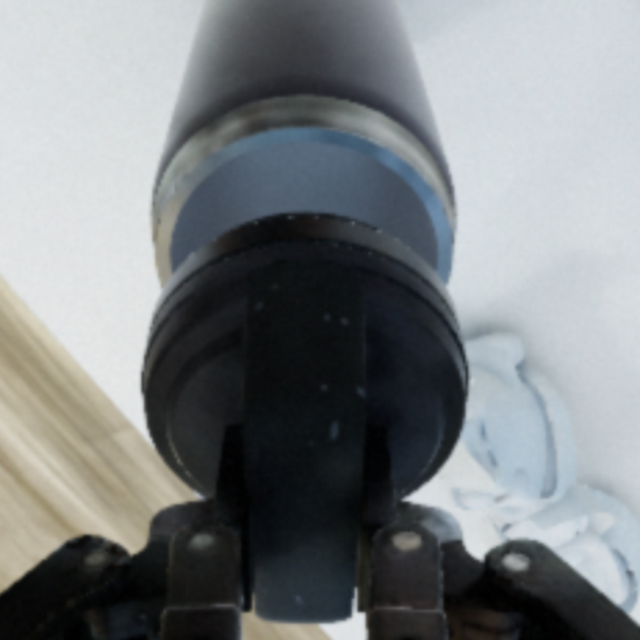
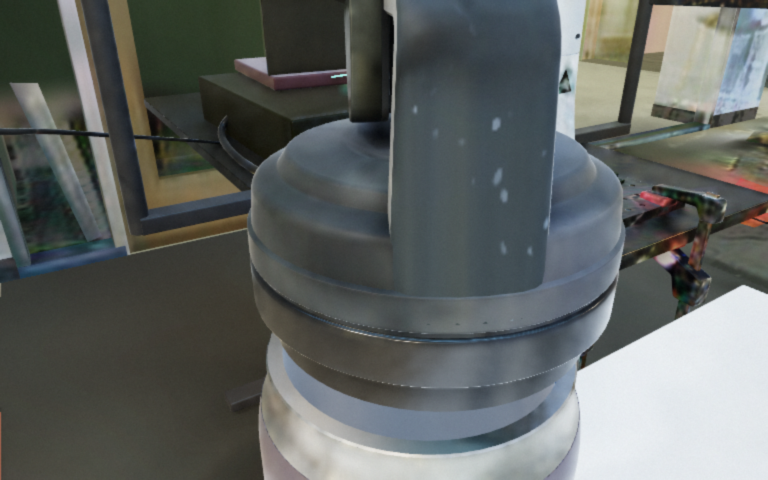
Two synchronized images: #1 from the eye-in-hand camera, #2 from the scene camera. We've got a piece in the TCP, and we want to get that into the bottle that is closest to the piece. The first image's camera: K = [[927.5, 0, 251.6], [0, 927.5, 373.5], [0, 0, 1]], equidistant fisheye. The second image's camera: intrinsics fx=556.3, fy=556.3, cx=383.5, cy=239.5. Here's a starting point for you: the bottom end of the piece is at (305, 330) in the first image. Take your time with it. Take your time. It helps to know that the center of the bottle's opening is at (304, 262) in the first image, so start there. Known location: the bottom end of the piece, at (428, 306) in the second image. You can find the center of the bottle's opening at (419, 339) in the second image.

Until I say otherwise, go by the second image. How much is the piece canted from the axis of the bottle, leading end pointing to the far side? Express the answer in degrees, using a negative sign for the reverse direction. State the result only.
0
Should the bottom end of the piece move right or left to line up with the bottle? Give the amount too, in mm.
Left, 1.9 mm
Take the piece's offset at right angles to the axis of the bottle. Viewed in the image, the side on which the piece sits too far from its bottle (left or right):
Right
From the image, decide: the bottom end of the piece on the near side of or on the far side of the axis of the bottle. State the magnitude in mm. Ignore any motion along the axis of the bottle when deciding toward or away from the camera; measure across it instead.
Near side, 9.6 mm
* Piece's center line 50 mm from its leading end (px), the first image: (304, 475)
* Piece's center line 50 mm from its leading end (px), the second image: (435, 84)
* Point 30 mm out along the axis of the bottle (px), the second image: (422, 234)
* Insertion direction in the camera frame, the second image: [0.00, 0.91, 0.42]
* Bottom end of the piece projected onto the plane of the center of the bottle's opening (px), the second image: (425, 363)
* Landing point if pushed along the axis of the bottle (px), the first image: (305, 292)
